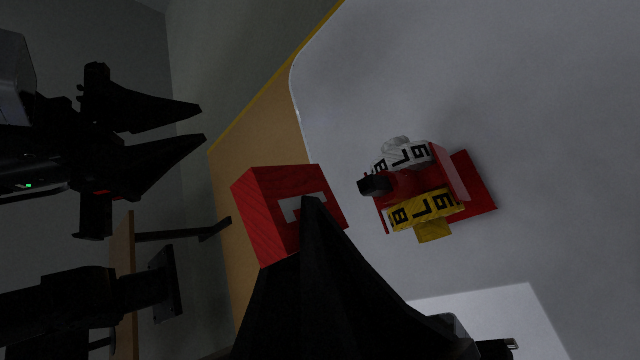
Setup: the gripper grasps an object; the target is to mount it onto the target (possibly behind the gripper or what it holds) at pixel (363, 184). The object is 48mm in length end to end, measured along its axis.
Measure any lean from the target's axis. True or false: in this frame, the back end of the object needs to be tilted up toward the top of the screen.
True
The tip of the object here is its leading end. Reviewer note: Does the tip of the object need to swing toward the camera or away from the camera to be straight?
The tip needs to swing 6° toward the camera.
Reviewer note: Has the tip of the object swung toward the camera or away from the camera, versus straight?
The tip has swung 6° away from the camera.
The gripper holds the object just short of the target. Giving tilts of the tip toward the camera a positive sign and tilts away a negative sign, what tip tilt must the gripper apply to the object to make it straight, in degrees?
+6°
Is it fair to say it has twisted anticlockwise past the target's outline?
Yes
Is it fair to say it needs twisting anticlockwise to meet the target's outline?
No
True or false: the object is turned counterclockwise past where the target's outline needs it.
True
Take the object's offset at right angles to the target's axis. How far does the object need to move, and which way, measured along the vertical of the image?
10.9 mm toward the top
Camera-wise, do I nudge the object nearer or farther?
nearer
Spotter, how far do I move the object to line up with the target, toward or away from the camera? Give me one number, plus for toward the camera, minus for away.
+4.7 mm
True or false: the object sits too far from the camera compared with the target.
True
